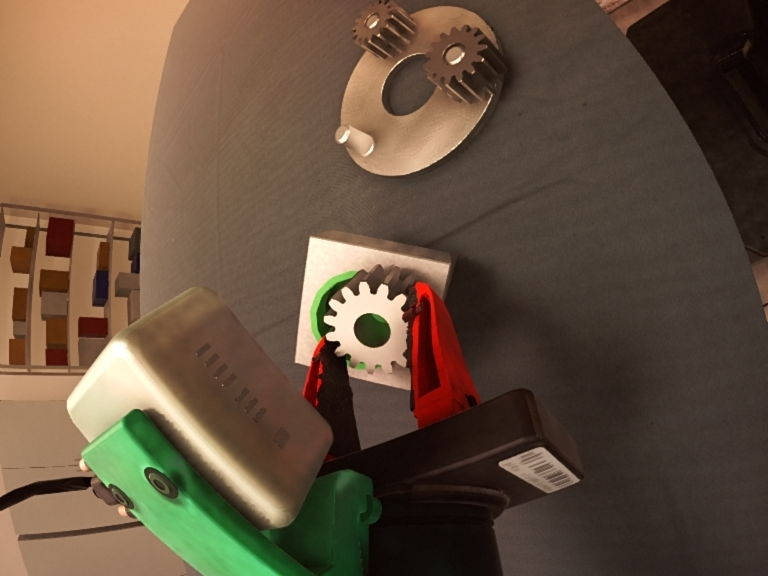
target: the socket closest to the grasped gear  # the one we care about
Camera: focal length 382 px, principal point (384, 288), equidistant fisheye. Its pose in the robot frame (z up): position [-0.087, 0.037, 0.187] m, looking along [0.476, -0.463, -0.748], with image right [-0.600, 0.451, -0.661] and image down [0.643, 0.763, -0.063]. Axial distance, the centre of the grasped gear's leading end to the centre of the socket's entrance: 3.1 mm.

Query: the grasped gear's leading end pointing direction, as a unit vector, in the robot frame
[0.10, -0.57, -0.81]

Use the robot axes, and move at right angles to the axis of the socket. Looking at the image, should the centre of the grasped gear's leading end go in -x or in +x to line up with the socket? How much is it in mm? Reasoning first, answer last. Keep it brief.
Move right ≈ -13.3 mm, along [-0.64, 0.54, -0.55]
Move down in the image ≈ 8.7 mm, along [0.73, 0.64, -0.23]
x: -13.3 × -0.64 + 8.7 × 0.73 = 14.9 mm
=> 14.9 mm +x

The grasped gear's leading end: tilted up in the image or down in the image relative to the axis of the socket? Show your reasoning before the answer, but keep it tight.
Leading end at (385, 307)
20 mm back along its center line: (375, 325)
If it were straight, that would be at (378, 320)
The difference has a component of 4.7 px down in the image
At about 2.28 px/mm, that's 4.7 / 2.28 = 2.1 mm
Its tail end leans asin(2.1 / 20) = 6° that way, so its leading end points up in the image
=> up

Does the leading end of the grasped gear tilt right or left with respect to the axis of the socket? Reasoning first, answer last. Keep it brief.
Leading end at (385, 307)
20 mm back along its center line: (375, 325)
If it were straight, that would be at (378, 320)
The difference has a component of 3.3 px left
At about 2.37 px/mm, that's 3.3 / 2.37 = 1.4 mm
Its tail end leans asin(1.4 / 20) = 4° that way, so its leading end points right
=> right

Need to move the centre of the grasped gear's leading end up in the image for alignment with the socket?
no

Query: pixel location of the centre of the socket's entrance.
(359, 322)

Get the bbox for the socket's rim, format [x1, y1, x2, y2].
[316, 277, 403, 363]

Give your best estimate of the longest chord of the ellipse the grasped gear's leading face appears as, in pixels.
90

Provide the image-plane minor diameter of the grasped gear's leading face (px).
82

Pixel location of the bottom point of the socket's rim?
(360, 363)

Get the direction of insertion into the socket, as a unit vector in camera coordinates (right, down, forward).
[0.15, -0.22, 0.96]

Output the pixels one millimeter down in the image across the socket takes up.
2.0

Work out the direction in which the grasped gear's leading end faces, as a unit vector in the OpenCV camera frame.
[0.22, -0.32, 0.92]

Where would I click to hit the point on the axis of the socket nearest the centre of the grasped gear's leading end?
(357, 324)

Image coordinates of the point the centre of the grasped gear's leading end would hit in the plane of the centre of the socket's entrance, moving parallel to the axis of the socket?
(386, 306)
